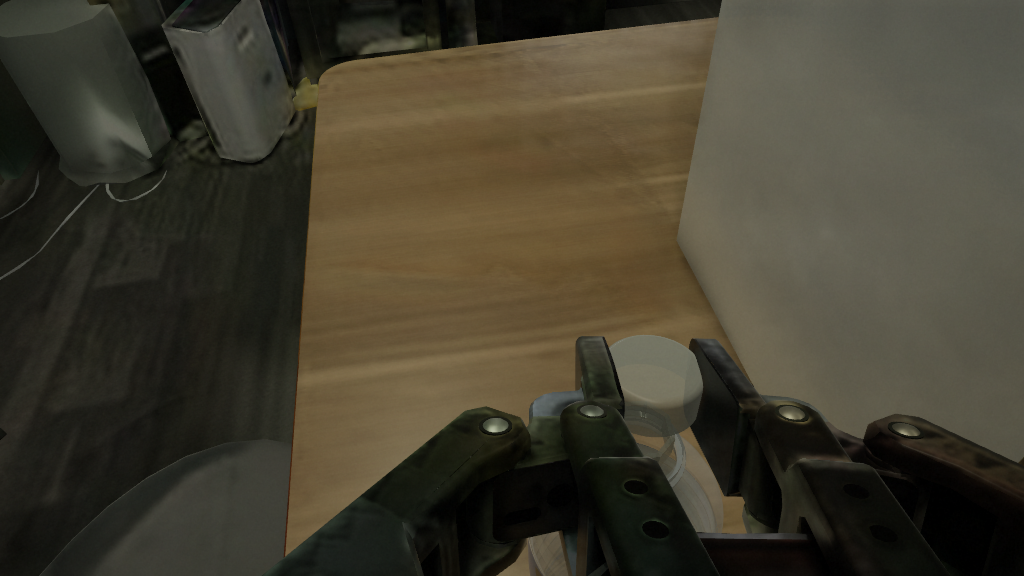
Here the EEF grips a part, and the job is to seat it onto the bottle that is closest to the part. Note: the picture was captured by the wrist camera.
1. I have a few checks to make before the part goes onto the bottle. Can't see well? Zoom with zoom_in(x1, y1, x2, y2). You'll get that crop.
zoom_in(520, 326, 770, 576)
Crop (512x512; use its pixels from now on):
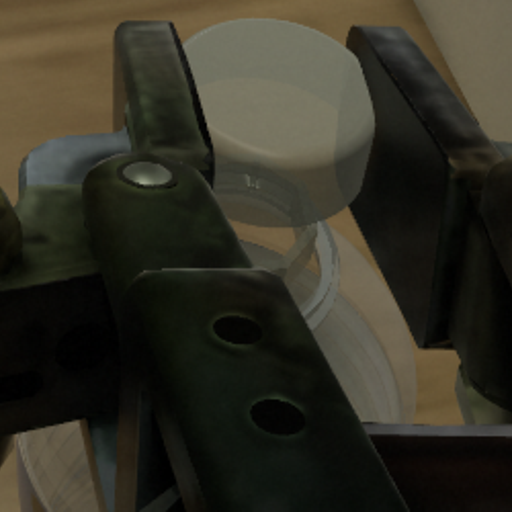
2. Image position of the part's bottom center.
(261, 148)
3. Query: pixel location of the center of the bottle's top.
(245, 210)
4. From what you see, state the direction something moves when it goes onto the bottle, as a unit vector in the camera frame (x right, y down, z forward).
[0.04, 0.70, 0.71]
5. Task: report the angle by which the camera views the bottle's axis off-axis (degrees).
33°
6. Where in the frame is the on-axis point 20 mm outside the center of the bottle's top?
(261, 124)
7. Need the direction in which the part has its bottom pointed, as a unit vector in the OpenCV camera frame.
[0.00, 0.80, 0.59]
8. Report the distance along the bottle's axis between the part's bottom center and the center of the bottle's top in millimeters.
23.8 mm
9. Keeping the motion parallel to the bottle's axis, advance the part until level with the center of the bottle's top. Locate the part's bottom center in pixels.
(241, 250)
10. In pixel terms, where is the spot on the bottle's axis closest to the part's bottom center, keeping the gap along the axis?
(264, 107)
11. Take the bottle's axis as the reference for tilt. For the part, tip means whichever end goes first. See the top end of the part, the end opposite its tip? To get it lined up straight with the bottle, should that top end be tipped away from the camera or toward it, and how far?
Toward the camera, 9 degrees.
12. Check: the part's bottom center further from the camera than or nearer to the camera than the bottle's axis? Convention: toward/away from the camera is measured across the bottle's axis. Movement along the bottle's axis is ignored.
nearer
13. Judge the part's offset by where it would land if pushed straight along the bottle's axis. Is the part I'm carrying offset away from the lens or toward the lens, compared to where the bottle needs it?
It's offset toward the lens.
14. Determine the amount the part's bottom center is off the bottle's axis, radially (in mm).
6.4 mm
